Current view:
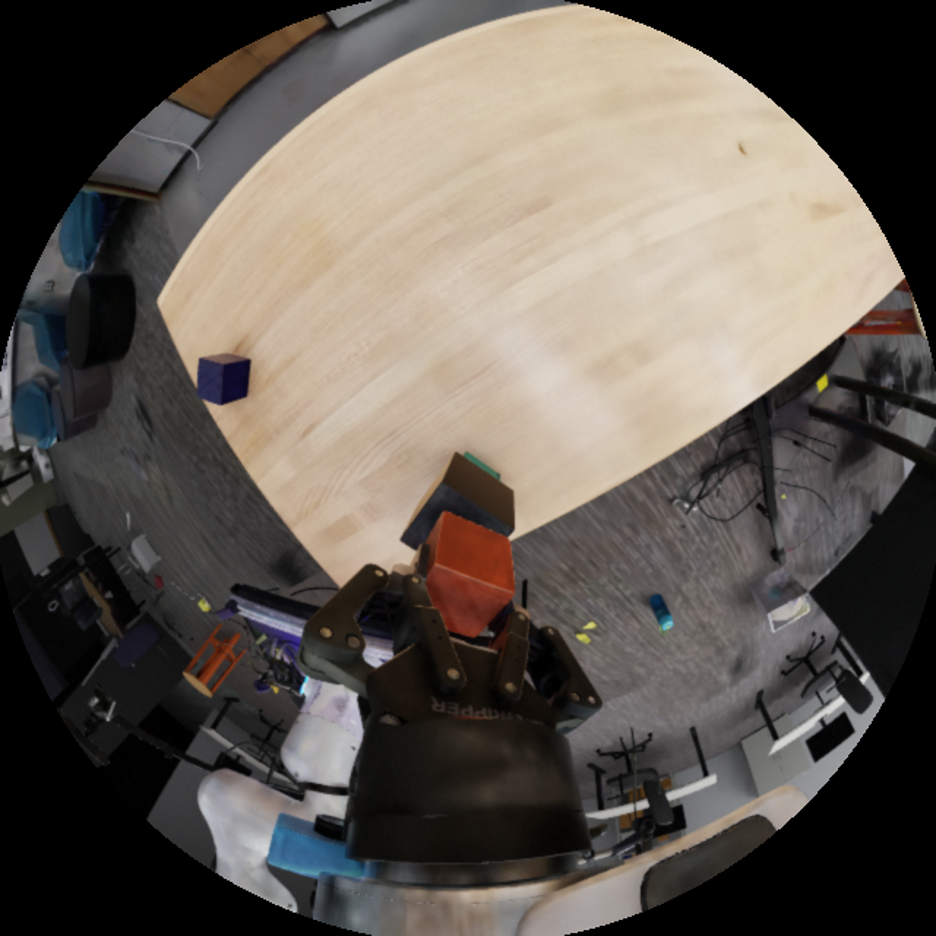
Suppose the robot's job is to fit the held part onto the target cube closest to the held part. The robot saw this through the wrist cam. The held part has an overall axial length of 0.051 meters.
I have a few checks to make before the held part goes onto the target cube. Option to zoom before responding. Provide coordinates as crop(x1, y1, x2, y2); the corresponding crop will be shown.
crop(330, 340, 610, 620)
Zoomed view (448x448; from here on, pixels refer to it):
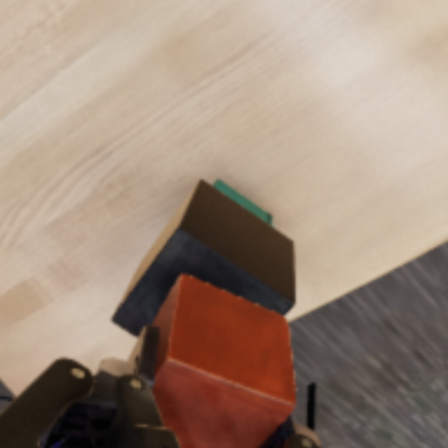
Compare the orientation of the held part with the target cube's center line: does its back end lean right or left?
right
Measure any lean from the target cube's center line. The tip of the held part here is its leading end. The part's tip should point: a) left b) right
b
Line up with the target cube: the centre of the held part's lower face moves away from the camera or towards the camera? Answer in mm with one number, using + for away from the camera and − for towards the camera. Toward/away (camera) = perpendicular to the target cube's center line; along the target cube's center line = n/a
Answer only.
+8
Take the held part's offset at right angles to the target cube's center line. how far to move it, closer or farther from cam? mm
farther, 8 mm
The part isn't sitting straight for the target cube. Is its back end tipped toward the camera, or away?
Away
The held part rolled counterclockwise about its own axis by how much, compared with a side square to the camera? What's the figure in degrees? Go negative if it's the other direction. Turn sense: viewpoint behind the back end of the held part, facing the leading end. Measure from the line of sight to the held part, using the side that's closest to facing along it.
-23
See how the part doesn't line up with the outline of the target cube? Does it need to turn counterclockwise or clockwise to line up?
clockwise
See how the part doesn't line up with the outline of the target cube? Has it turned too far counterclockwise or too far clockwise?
counterclockwise
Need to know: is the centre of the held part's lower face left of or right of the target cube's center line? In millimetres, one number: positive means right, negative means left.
+7
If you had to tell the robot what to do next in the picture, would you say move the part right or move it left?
I'd say move it left.
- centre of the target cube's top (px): x=199, y=314
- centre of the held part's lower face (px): x=209, y=335
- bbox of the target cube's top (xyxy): [108, 225, 297, 387]
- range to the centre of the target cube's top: 25.4 cm
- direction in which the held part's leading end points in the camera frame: [0.03, -0.43, 0.90]
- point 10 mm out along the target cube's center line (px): x=195, y=325
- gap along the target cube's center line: 25 mm
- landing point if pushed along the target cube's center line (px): x=216, y=304
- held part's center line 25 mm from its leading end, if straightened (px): x=201, y=372
